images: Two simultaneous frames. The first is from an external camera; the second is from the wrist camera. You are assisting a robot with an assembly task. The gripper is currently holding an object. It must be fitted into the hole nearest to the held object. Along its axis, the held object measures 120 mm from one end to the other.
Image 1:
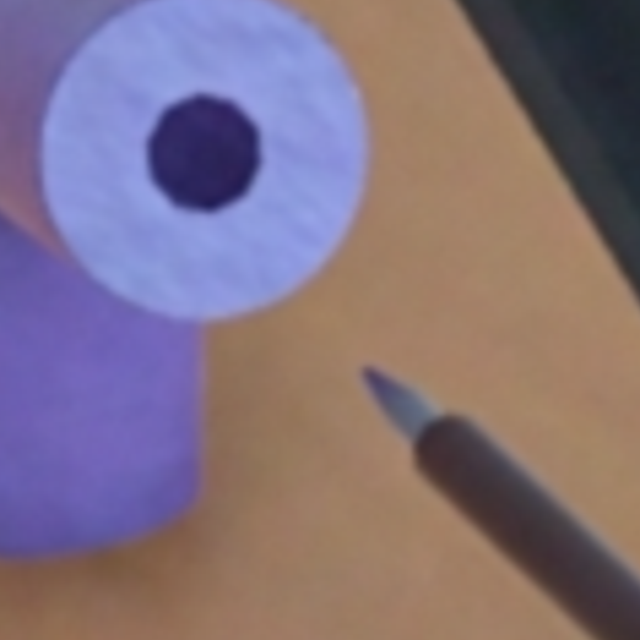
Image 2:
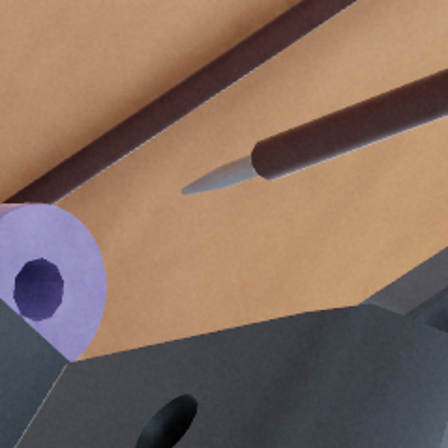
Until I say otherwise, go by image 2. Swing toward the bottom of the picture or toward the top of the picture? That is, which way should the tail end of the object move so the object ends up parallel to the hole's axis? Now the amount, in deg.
down, 13 degrees

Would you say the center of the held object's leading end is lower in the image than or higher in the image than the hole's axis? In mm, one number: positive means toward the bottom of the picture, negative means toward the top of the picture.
-9.1

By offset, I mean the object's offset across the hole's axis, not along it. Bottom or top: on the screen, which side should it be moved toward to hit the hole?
bottom

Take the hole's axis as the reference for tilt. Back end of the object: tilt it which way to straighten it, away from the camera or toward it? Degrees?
Toward the camera, 3°

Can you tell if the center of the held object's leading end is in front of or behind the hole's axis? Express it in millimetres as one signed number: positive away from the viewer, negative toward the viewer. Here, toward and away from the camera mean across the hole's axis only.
3.5
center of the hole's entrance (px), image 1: (204, 153)
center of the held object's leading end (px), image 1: (364, 370)
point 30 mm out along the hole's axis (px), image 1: (327, 235)
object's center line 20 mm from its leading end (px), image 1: (508, 506)
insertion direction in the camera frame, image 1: [-0.30, -0.16, 0.94]
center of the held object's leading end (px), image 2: (180, 193)
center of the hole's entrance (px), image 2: (38, 289)
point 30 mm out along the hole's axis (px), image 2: (240, 290)
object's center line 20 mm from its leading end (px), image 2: (328, 137)
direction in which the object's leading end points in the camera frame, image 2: [-0.73, 0.33, 0.59]
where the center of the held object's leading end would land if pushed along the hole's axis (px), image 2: (67, 197)
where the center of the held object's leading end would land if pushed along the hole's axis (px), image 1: (291, 318)

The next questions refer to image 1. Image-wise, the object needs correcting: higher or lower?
Higher

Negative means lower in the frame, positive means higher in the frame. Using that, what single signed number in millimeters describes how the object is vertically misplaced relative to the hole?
-8.7 mm

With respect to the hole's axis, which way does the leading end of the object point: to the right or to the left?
left

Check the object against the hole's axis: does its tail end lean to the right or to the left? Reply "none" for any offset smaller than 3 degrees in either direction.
right
